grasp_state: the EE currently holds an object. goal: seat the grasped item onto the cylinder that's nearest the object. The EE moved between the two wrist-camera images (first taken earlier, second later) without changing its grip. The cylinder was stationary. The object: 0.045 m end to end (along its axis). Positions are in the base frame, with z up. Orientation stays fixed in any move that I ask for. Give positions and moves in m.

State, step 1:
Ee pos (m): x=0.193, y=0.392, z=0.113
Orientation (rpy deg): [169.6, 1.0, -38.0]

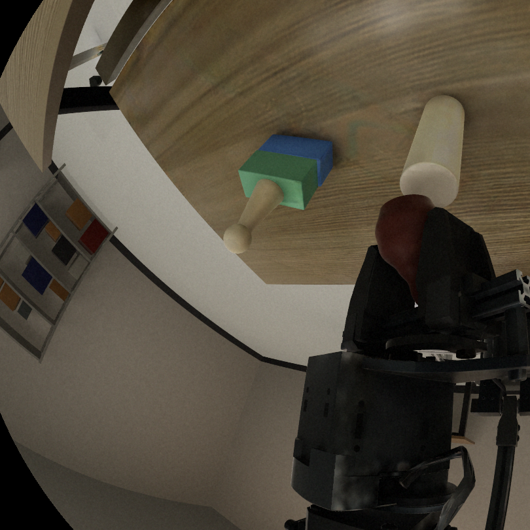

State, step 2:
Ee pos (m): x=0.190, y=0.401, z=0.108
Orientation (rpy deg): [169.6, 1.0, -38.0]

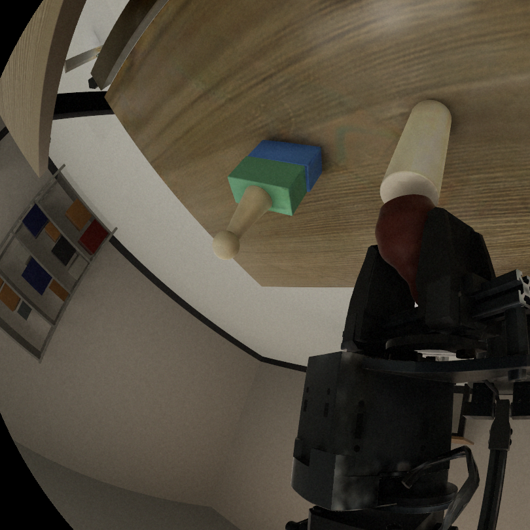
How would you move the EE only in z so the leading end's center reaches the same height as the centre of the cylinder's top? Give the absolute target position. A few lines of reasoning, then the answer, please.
Now at x=0.190, y=0.401, z=0.108
Move by x=0.000, y=0.000, z=-0.008
x: 0.190 + 0.000 = 0.190
y: 0.401 + 0.000 = 0.401
z: 0.108 - 0.008 = 0.100
Answer: x=0.190, y=0.401, z=0.100
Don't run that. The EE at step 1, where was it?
x=0.193, y=0.392, z=0.113
